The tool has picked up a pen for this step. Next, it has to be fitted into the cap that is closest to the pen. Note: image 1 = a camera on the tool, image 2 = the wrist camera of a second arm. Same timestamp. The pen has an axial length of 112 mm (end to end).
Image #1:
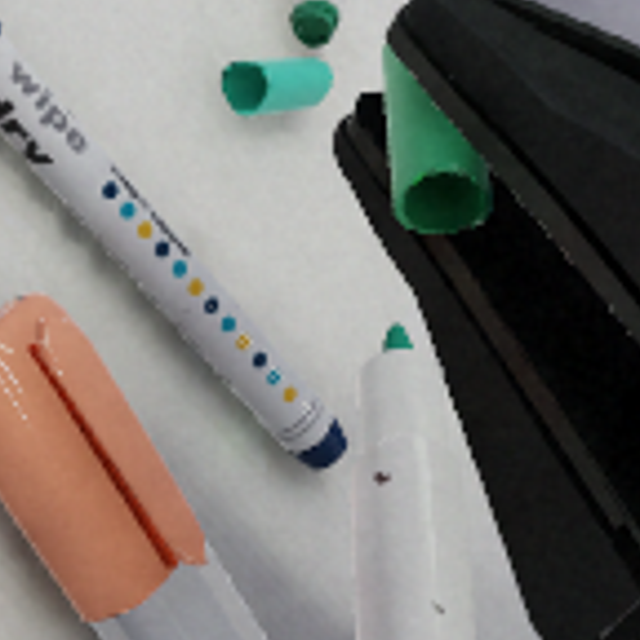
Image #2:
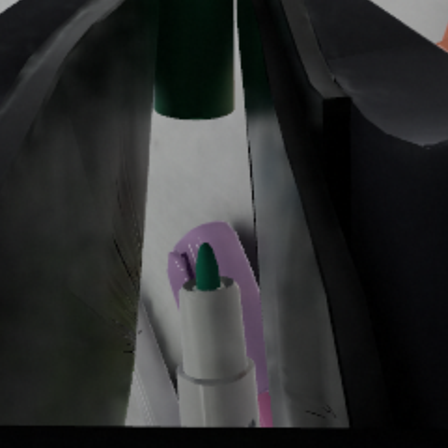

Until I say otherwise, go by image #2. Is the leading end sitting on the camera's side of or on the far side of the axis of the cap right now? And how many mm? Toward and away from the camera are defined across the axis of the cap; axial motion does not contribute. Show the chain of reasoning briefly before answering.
Image #2: leading end at [204, 242], cap at [194, 112]
Image #1: leading end at [396, 324], cap at [443, 202]
Let g be the gap along the axis, d the offset away from image #2's camera, and s the offset to the right in image #2
s ≈ 1.6 mm
In image #2 it looks 19.3 mm out along the axis: 0.99 g - 0.17 d = 19.3
In image #1 it looks -6.8 mm across the axis (right is positive): -0.86 d - 0.52 s = -6.8
Solving: g = 20.7 mm, d = 6.9 mm
Answer: Far side, 6.9 mm
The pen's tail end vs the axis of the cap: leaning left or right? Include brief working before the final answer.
Leading end at [204, 242]
20 mm back along its center line: [216, 380]
If it were straight, that would be at [204, 378]
The difference has a component of 11.9 px right
At about 6.59 px/mm, that's 11.9 / 6.59 = 1.8 mm
Its tail end leans asin(1.8 / 20) = 5° that way, so its leading end points left
Answer: Right
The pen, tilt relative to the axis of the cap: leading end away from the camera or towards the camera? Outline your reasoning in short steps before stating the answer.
Leading end at [204, 242]
20 mm back along its center line: [216, 380]
If it were straight, that would be at [204, 378]
The difference has a component of 2.6 px towards the camera
At about 2.92 px/mm, that's 2.6 / 2.92 = 0.9 mm
Its tail end leans asin(0.9 / 20) = 3° that way, so its leading end points away from the camera
Answer: Away
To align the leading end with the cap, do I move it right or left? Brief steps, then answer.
Leading end at [204, 242], cap at [194, 112]
Gap along the axis ≈ 20.8 mm
Pushed straight in, it lands at [204, 105]
Its miss has a component of 10.6 px right
Scale that way ≈ 6.56 px/mm
Offset = 10.6 / 6.56 = 1.6 mm
Answer: Left
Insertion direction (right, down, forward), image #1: [0.01, -0.78, 0.62]
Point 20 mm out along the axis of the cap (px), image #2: [194, 251]
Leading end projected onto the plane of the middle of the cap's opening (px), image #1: [386, 196]
